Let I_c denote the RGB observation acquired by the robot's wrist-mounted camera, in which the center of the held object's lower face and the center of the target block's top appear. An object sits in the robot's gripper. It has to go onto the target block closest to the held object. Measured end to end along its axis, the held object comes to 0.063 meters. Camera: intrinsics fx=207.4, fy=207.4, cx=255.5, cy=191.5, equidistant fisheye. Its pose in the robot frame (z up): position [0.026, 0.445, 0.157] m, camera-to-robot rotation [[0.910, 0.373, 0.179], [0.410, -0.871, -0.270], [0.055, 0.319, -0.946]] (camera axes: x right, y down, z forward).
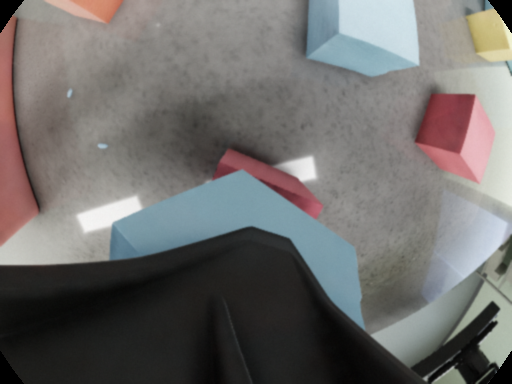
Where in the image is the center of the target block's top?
(250, 233)
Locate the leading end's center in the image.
(262, 256)
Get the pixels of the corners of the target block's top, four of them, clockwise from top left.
(218, 160), (324, 205), (275, 284), (183, 254)
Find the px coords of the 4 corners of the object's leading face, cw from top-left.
(241, 167), (355, 246), (278, 318), (194, 258)
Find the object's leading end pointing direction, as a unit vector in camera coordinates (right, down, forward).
[0.34, -0.23, 0.91]
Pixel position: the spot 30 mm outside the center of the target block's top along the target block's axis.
(253, 268)
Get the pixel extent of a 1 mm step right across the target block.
1.8
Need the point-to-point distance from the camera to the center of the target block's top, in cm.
11.3 cm
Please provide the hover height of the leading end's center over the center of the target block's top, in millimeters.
18.4
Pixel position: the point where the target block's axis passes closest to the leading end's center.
(252, 252)
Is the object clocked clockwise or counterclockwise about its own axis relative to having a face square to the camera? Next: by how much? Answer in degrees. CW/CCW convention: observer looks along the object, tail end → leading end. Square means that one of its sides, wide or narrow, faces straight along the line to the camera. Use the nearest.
5 degrees clockwise
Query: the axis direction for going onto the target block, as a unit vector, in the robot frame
[0.00, 0.00, -1.00]
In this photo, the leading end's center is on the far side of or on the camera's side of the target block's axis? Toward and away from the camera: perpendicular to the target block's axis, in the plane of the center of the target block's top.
Far side
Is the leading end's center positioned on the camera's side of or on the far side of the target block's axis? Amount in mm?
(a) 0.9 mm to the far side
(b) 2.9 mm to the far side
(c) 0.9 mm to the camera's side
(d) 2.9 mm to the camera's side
b
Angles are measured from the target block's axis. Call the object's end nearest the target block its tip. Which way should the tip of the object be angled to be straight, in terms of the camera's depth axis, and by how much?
Toward the camera, 7°
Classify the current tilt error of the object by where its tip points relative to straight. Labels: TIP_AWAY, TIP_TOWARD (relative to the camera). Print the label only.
TIP_AWAY
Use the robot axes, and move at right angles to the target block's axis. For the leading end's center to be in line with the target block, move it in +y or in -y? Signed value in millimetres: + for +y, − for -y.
0.2
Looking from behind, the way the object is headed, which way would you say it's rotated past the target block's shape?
Clockwise.
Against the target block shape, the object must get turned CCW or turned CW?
CCW
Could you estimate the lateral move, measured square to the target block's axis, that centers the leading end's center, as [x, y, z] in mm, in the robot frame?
[-5.5, 0.2, 0.0]
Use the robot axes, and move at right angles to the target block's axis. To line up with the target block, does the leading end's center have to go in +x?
No
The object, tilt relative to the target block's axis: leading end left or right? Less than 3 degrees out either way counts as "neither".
Right
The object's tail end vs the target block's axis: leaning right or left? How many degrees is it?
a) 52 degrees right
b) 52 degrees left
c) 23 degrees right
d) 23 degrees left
d
